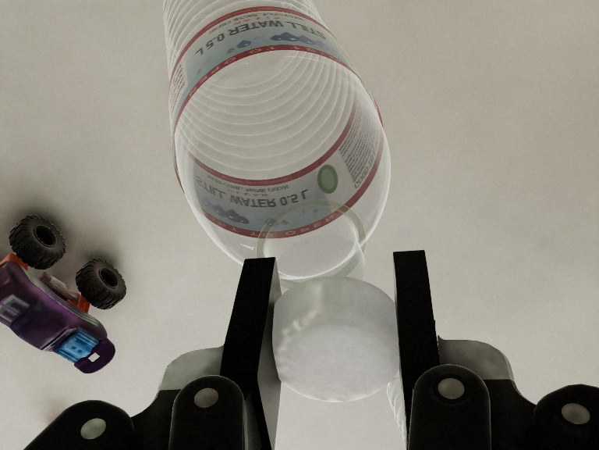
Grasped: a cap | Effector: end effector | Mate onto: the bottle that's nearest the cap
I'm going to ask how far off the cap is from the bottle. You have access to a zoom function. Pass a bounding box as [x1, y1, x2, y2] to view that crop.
[250, 190, 510, 450]
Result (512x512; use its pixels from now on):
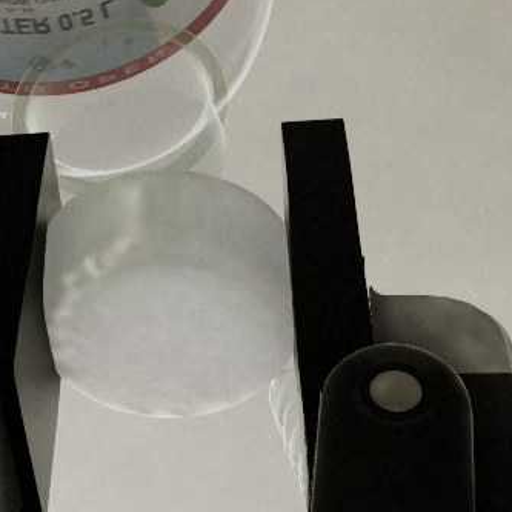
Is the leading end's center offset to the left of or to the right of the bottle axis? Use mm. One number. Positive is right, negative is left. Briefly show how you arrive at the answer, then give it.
Leading end at [167, 261], bottle at [136, 162]
Gap along the axis ≈ 17.1 mm
Pushed straight on, it lands at [137, 165]
Its miss has a component of 0.3 px right
Scale that way ≈ 8.29 px/mm
Offset = 0.3 / 8.29 = 0.0 mm
So: 0.0
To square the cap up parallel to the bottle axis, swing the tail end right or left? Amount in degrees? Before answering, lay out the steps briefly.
Leading end at [167, 261]
10 mm back along its center line: [166, 329]
If it were straight, that would be at [187, 325]
The difference has a component of 21.1 px left
At about 9.5 px/mm, that's 21.1 / 9.5 = 2.2 mm
Its tail end leans asin(2.2 / 10) = 13° that way, so its leading end points right
So: 13 deg right
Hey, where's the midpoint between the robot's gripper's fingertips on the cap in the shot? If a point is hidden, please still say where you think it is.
[167, 190]
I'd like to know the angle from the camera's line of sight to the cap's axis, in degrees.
46
